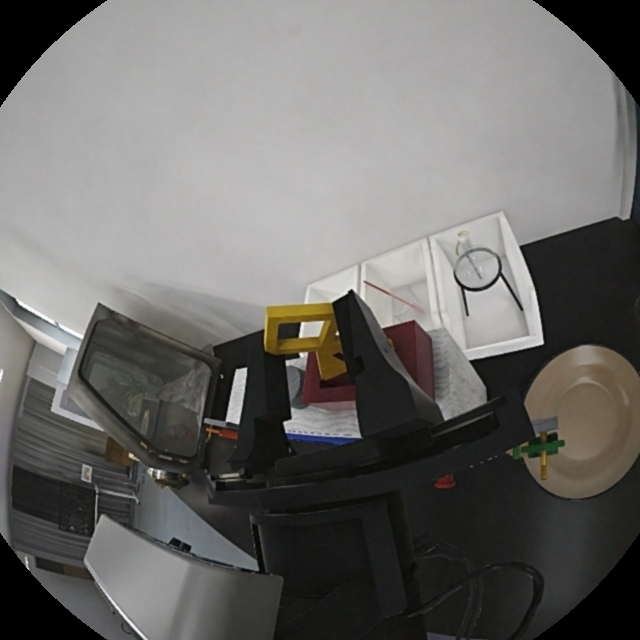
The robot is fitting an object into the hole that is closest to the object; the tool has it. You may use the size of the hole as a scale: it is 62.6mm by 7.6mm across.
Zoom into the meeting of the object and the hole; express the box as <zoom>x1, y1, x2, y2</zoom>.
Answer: <zoom>170, 250, 410, 490</zoom>
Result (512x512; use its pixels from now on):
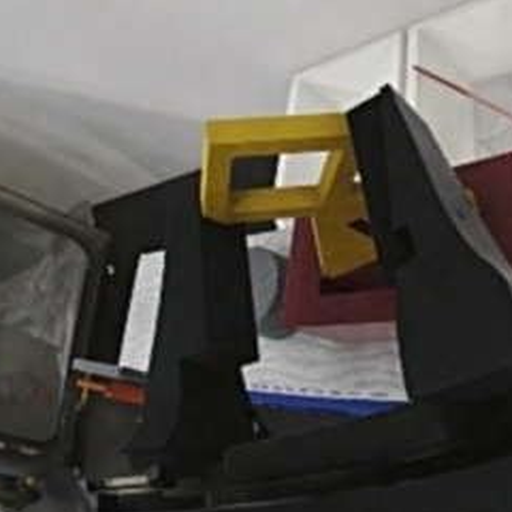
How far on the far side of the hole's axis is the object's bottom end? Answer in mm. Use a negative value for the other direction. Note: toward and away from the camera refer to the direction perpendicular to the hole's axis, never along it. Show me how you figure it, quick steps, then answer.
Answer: Leading end at (401, 239), hole at (382, 279)
Gap along the axis ≈ 4.6 mm
Pushed straight in, it lands at (408, 242)
Its miss has a component of 7.3 px towards the camera
Scale that way ≈ 2.14 px/mm
Offset = 7.3 / 2.14 = 3.4 mm
Final answer: -3.4
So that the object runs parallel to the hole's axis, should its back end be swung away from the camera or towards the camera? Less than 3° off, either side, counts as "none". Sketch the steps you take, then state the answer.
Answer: If it were straight, the object would be seen about 39° from end-on
It's seen about 29° from end-on
Its back end leans 39 - 29 = 10° towards the camera, so its leading end points away from the camera
Final answer: away
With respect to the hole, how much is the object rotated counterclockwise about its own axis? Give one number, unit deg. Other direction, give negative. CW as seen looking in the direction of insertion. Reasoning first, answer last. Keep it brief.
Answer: Across its leading end, its midline runs from (332, 270) to (477, 203)
Matched to the hole, that would run from (330, 247) to (482, 228)
So it's rolled about 17° counterclockwise
Final answer: 17
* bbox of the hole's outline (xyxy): [318, 258, 458, 296]
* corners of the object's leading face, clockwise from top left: (330, 261), (474, 195), (480, 212), (334, 278)
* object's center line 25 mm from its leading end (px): (368, 221)
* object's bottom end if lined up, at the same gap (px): (375, 276)
